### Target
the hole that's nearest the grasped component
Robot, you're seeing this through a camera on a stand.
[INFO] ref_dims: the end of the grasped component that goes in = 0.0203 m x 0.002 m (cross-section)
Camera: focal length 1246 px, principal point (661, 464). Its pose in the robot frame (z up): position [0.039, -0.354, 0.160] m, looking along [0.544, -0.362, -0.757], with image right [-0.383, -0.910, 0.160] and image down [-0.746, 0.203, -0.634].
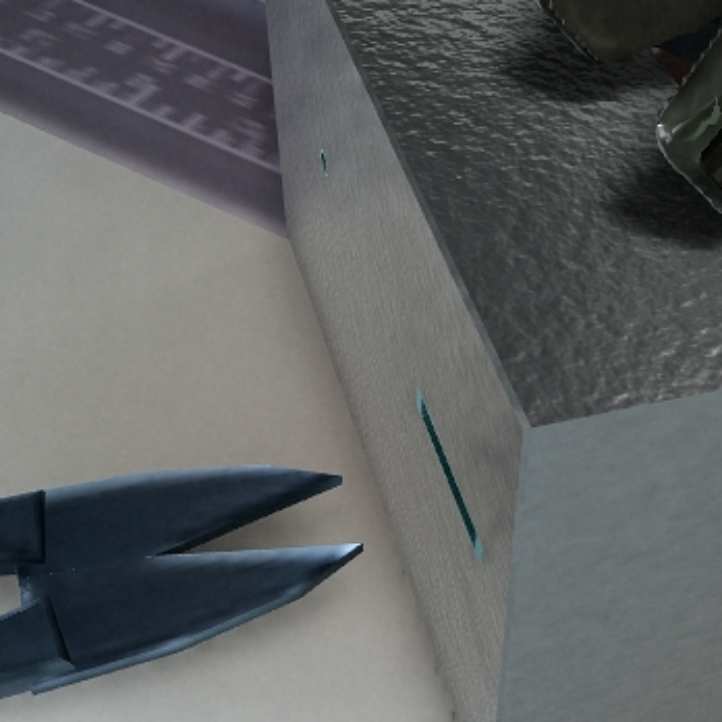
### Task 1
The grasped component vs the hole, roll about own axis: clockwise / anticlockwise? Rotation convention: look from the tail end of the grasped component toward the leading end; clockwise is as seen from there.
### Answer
clockwise

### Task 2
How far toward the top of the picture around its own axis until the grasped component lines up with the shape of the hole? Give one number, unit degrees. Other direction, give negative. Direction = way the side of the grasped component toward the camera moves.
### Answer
+7

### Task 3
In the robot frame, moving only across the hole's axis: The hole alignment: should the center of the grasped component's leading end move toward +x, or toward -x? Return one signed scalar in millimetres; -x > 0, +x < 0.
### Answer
+3.7

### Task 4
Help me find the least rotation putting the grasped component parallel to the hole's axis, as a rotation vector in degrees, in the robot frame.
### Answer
[2, 0, 0]

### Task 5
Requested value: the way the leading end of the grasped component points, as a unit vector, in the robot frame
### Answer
[0.00, -1.00, 0.03]

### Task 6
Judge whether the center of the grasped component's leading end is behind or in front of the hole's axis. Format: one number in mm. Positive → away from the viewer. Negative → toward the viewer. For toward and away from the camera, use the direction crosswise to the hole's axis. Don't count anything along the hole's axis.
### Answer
+9.4

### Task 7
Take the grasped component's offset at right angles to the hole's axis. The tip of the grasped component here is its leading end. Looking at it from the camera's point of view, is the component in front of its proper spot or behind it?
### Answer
behind

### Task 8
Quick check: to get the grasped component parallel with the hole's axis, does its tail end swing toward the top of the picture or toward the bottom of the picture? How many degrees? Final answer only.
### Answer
1° up

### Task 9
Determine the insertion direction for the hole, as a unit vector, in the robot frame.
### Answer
[0.00, -1.00, 0.00]

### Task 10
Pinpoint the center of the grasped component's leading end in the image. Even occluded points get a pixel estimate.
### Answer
(352, 513)

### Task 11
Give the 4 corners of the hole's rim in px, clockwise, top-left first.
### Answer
(421, 397), (476, 533), (475, 550), (421, 415)

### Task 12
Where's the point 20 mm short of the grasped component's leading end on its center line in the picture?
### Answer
(176, 555)

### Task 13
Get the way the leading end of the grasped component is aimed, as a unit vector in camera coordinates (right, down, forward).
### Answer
[0.91, -0.23, 0.34]

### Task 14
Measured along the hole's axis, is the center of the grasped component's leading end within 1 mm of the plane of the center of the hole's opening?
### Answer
no

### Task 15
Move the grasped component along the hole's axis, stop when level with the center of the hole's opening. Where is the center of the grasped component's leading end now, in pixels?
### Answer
(436, 494)

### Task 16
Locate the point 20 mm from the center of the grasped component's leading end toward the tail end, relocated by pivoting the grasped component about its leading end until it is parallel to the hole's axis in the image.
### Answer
(175, 551)
